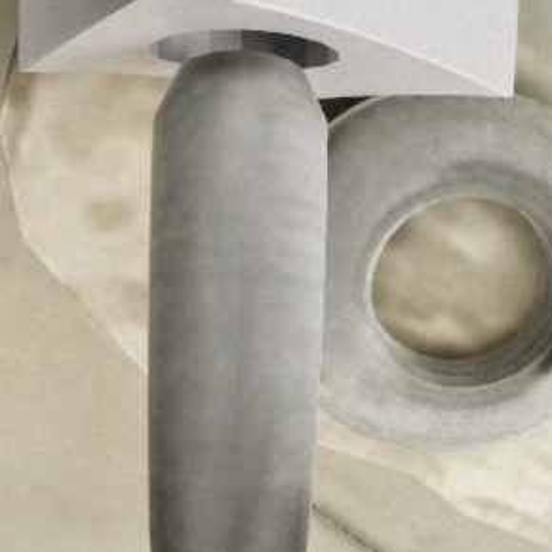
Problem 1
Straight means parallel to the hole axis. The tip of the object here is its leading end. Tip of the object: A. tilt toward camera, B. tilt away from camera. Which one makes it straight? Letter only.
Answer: A
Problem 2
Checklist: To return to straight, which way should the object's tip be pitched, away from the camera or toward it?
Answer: The tip should be pitched 14.2° toward the camera.
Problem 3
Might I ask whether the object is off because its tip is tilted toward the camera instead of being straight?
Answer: No
